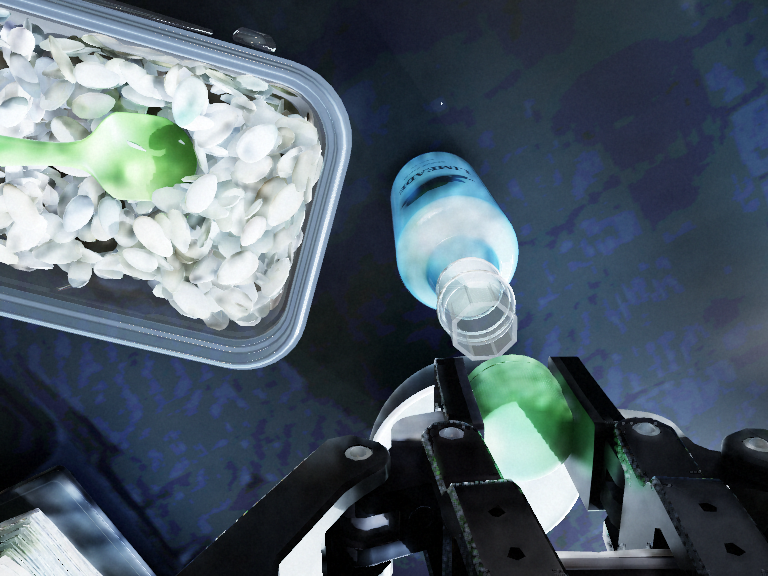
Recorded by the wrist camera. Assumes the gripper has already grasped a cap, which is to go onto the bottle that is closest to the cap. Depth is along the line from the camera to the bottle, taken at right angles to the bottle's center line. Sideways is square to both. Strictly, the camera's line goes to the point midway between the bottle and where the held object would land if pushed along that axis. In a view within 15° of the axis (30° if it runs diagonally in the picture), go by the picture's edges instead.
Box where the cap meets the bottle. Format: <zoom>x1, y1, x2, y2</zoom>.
<zoom>350, 210, 600, 460</zoom>
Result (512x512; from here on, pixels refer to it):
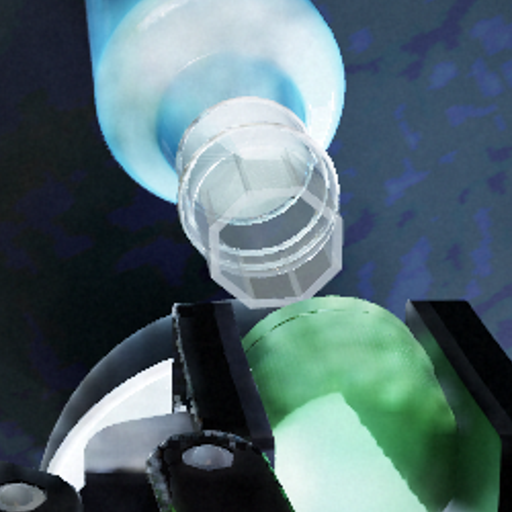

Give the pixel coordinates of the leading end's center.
[324, 381]

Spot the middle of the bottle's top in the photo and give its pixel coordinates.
[276, 248]

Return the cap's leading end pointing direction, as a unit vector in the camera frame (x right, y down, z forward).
[-0.01, -0.40, 0.91]

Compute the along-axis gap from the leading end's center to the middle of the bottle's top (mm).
30.6

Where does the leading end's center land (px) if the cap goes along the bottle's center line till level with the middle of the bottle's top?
[283, 269]

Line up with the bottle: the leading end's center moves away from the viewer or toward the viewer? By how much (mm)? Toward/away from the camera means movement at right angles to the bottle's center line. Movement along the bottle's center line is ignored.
3.6 mm toward

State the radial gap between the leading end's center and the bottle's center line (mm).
3.6
